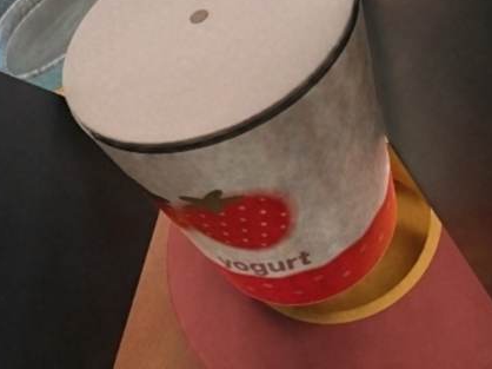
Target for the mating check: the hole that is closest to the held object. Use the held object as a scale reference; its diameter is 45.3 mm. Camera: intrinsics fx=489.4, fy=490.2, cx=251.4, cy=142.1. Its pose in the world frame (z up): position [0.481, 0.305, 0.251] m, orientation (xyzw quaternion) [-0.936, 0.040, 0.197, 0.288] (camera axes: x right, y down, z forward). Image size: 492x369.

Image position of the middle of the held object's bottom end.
[298, 211]
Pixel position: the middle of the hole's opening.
[328, 213]
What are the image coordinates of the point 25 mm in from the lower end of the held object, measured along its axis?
[269, 154]
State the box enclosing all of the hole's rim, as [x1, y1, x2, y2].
[240, 132, 430, 312]
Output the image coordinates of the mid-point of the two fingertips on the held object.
[249, 118]
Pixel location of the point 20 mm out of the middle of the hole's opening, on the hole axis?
[303, 175]
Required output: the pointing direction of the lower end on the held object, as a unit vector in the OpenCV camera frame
[0.31, 0.57, 0.76]
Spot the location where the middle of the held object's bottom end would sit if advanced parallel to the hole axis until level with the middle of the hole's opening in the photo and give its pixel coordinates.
[308, 225]
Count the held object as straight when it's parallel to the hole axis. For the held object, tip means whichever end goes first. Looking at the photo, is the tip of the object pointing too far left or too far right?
It's pointing too far left.
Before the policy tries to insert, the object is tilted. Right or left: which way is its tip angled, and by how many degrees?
Left, 5.1 degrees
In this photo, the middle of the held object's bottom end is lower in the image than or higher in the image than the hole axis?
Lower
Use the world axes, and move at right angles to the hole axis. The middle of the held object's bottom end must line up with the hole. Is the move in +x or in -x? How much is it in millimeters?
5.2 mm +x
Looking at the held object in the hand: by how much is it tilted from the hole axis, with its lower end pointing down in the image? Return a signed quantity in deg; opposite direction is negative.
1.8
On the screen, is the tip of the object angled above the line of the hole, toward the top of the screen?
No
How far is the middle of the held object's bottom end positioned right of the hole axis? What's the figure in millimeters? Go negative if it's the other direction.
-5.3
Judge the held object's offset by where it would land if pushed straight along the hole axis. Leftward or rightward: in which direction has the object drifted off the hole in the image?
Leftward
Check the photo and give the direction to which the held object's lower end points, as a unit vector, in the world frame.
[-0.09, -0.04, -1.00]
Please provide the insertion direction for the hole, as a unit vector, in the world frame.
[0.00, 0.00, -1.00]
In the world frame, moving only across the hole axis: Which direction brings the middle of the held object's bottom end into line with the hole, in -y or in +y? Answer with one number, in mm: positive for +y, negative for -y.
2.5
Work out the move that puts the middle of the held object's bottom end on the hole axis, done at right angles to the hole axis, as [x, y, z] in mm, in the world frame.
[5.2, 2.5, 0.0]
